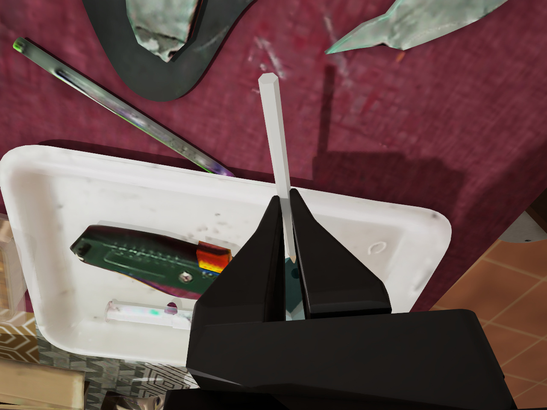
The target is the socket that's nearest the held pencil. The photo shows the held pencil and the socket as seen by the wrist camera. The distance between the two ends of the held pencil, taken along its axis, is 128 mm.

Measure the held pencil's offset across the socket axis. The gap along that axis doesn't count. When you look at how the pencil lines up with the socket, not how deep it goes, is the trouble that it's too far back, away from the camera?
Yes
